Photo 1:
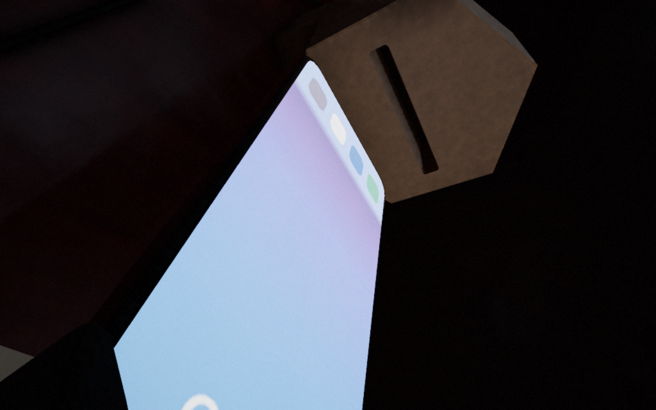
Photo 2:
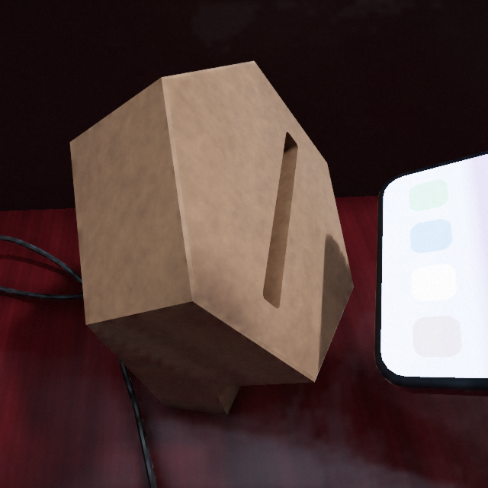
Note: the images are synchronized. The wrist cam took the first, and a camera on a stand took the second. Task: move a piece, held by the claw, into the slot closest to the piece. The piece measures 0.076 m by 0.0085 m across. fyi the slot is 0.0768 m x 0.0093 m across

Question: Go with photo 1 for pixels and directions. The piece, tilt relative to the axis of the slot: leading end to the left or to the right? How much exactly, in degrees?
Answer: 3° right
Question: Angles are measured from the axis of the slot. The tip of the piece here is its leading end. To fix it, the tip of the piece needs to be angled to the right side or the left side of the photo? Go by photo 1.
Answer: It needs to be angled to the left side.
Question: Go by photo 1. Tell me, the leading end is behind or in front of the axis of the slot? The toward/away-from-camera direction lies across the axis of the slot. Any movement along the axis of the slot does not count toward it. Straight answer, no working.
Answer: in front
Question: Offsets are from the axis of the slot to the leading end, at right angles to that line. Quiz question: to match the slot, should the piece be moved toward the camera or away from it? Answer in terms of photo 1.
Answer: Away from it
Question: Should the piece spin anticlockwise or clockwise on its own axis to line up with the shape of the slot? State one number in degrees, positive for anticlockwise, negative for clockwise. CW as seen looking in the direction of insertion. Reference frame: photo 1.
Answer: -2
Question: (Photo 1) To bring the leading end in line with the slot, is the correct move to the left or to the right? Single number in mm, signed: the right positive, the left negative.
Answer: 29.8
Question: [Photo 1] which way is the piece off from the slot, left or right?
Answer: left
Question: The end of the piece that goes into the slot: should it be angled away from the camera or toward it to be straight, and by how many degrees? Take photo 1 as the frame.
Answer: Toward the camera, 3°
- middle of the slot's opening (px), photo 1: [407, 117]
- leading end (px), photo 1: [345, 129]
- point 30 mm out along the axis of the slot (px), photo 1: [409, 149]
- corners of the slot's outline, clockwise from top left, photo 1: [368, 52], [387, 43], [439, 169], [423, 174]
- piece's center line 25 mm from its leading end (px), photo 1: [336, 158]
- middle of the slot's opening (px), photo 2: [283, 208]
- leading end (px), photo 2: [379, 272]
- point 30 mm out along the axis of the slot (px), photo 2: [363, 181]
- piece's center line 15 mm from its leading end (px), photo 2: [427, 265]
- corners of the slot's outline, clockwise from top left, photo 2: [286, 130], [298, 145], [278, 310], [262, 297]
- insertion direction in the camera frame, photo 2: [-0.79, 0.24, 0.56]
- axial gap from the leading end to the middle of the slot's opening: 25.1 mm
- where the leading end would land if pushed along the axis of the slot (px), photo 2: [312, 285]
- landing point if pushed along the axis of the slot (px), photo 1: [349, 104]
